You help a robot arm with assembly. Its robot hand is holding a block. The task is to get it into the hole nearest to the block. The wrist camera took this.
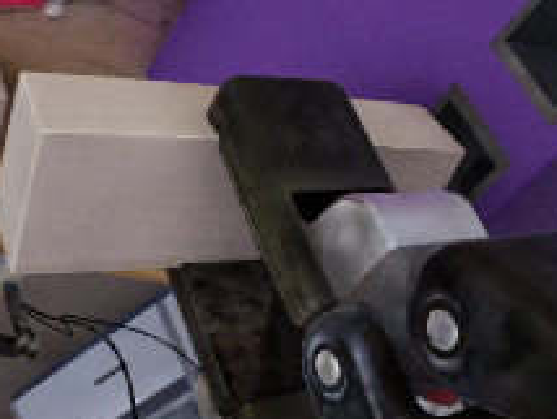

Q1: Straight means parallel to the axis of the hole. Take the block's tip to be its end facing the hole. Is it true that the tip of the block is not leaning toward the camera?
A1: No
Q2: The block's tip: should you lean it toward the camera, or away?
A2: away
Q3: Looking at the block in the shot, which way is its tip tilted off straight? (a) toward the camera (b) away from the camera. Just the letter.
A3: a
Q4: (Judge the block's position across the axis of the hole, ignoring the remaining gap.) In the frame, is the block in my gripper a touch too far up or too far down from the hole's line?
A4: down
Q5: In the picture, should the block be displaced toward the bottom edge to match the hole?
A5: No
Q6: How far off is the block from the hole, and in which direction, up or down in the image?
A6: 0.8 mm down
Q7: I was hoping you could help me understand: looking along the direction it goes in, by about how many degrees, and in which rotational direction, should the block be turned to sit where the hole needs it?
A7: 14° clockwise
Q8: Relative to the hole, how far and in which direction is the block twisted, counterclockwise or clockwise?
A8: It's twisted 14° counterclockwise.
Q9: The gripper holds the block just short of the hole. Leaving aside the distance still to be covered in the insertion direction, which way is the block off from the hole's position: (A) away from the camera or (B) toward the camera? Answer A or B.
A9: B
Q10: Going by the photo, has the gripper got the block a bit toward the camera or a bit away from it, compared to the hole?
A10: A bit toward the camera, 1.8 mm.
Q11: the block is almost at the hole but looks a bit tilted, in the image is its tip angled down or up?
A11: its tip is angled down.
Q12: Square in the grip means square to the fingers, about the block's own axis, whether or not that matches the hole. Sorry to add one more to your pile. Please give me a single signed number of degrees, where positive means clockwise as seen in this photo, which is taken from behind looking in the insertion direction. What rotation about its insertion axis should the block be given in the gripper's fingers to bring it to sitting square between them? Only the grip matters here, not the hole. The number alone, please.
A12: 15
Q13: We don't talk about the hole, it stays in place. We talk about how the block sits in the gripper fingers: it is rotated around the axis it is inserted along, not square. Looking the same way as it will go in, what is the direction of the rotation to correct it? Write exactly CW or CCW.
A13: CW
